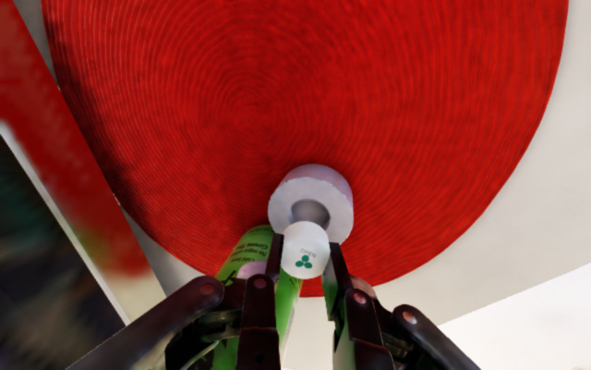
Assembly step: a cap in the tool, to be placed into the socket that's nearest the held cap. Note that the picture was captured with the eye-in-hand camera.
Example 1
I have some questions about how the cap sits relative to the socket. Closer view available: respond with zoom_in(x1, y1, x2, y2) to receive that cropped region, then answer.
zoom_in(260, 180, 360, 280)
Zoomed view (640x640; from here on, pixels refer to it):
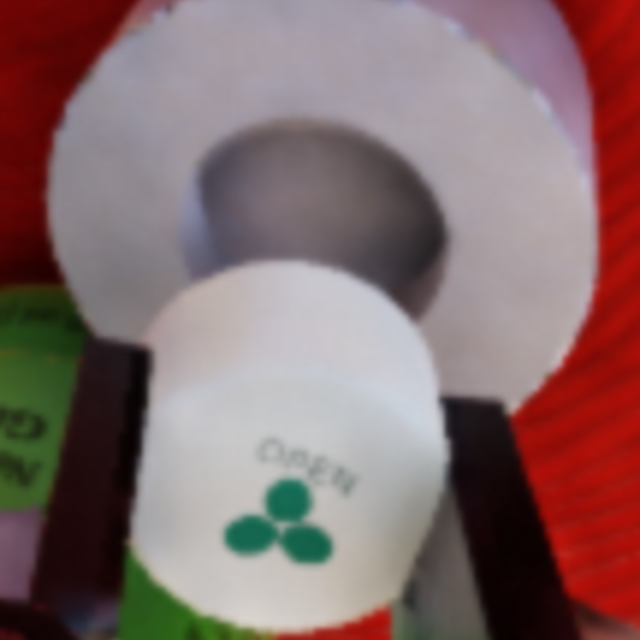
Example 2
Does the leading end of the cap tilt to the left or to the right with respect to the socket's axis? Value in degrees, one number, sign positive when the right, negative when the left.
-10.6
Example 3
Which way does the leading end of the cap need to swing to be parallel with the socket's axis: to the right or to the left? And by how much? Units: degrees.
Right, 10.6°
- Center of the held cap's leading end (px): [281, 387]
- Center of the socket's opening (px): [309, 240]
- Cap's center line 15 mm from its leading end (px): [284, 489]
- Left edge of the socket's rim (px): [179, 199]
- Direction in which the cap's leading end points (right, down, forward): [0.02, -0.36, 0.93]
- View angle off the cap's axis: 35.9°
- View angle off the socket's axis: 33.2°
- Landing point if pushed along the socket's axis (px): [317, 263]
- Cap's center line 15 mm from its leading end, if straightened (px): [251, 492]
